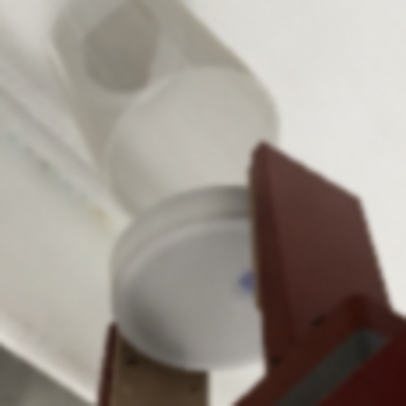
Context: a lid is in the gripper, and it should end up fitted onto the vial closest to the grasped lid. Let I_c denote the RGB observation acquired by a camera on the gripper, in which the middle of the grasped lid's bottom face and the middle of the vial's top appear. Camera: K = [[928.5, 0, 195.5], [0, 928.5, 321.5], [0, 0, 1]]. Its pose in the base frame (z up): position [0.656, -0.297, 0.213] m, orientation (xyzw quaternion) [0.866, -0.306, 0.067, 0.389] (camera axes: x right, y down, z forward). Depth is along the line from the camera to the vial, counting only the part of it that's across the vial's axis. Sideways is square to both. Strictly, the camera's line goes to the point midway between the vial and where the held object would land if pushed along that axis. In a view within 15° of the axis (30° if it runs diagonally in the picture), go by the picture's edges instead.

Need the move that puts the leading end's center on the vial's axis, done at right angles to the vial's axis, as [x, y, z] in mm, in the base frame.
[9.9, 9.1, 0.0]
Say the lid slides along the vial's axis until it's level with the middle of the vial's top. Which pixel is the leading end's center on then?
[178, 208]
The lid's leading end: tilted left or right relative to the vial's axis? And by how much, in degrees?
16° right
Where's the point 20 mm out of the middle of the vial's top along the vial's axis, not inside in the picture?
[231, 206]
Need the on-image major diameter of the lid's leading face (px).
218
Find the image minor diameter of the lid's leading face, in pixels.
156
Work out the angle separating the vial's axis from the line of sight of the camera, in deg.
38
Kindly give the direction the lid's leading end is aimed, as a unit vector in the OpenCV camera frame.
[-0.08, -0.73, 0.68]
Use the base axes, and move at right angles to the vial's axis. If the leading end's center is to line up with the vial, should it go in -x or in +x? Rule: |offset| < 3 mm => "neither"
+x
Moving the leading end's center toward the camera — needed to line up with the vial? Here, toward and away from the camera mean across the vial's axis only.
yes
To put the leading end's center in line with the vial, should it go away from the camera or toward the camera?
toward
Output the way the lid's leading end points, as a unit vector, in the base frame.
[0.27, -0.08, -0.96]
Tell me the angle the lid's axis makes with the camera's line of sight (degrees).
44
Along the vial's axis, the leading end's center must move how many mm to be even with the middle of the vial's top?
22.4 mm
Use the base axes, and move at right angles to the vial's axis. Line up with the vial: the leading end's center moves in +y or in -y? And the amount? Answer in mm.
9.1 mm +y
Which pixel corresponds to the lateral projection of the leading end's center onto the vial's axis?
[236, 213]
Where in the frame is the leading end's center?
[217, 269]
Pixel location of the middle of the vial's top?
[195, 154]
